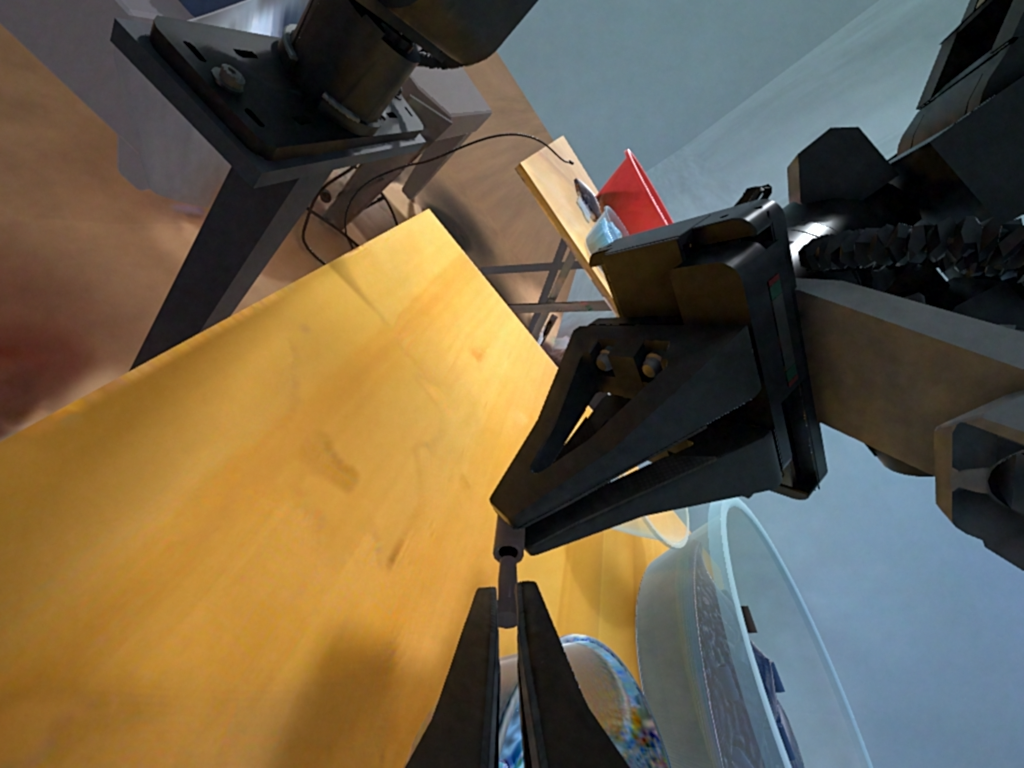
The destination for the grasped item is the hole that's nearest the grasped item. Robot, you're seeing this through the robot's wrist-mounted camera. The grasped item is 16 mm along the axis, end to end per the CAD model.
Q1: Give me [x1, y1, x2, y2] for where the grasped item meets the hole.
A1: [450, 530, 560, 640]
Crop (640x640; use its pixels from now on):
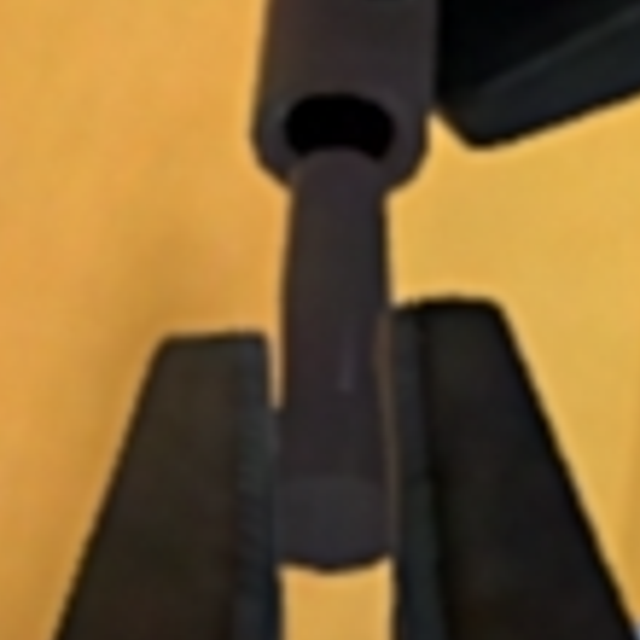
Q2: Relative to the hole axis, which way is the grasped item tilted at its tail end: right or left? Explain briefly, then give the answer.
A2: Leading end at [338, 183]
10 mm back along its center line: [334, 385]
If it were straight, that would be at [318, 379]
The difference has a component of 16.4 px right
At about 23.52 px/mm, that's 16.4 / 23.52 = 0.7 mm
Its tail end leans asin(0.7 / 10) = 4° that way, so its leading end points left
So: right
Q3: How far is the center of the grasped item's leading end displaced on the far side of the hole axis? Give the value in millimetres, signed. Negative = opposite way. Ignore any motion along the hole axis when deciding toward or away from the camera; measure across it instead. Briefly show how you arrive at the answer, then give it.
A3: Leading end at [338, 183], hole at [339, 140]
Gap along the axis ≈ 1.1 mm
Pushed straight in, it lands at [340, 164]
Its miss has a component of 23.6 px farther from the camera
Scale that way ≈ 15.37 px/mm
Offset = 23.6 / 15.37 = 1.5 mm
So: 1.5
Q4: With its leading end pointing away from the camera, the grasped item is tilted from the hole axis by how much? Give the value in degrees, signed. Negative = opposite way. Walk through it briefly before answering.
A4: If it were straight, the grasped item would be seen about 50° from end-on
It's seen about 51° from end-on
Its tail end leans 51 - 50 = 1° farther from the camera, so its leading end points closer to the camera
So: -1
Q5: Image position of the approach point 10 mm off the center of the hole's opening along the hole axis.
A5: [319, 332]
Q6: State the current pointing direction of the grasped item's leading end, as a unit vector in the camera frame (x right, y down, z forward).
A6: [0.01, -0.44, 0.90]
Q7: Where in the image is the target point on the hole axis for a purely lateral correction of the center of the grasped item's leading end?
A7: [337, 159]
